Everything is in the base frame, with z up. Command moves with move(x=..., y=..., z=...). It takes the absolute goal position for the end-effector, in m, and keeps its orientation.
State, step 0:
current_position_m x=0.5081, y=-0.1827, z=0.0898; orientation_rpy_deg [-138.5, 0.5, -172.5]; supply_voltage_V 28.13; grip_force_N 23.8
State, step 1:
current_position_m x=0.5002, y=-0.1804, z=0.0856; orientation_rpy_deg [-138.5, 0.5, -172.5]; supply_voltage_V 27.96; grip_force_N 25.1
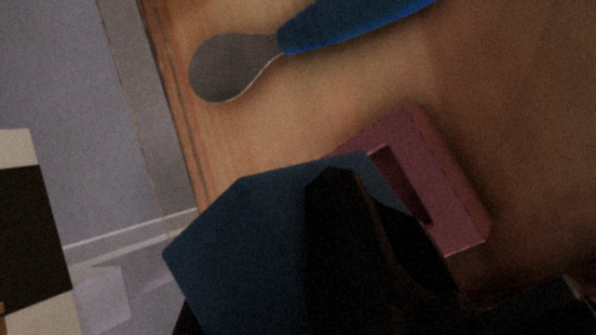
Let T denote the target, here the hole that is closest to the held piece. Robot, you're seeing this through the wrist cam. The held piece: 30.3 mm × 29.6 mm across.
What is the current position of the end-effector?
x=0.5002, y=-0.1804, z=0.0856
